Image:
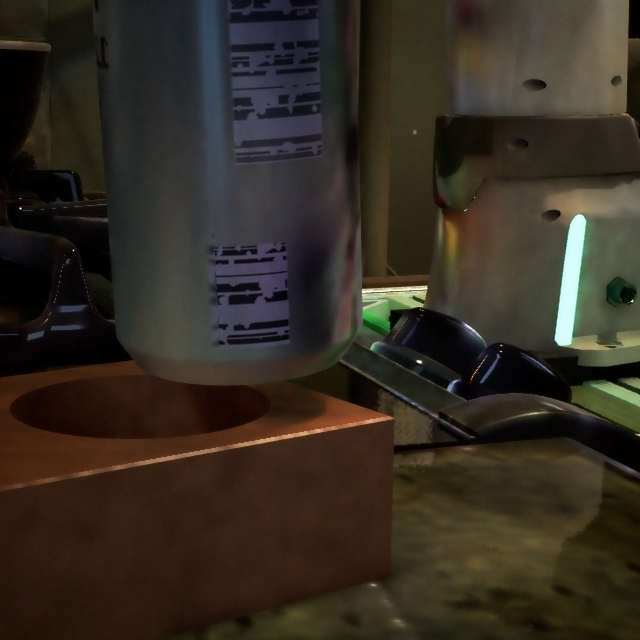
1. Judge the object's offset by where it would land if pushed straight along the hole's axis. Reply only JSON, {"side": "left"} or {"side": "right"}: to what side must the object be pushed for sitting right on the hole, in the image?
{"side": "left"}
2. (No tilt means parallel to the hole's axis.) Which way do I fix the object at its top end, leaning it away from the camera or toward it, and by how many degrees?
Away from the camera, 4°
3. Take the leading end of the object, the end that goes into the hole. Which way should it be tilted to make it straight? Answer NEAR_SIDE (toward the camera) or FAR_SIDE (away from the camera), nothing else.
NEAR_SIDE
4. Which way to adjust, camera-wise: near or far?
Near.
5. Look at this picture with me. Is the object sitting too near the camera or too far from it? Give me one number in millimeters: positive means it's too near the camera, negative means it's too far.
-6.5 mm
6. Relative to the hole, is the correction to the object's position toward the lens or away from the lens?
Toward the lens
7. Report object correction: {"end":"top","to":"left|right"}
{"end":"top","to":"right"}
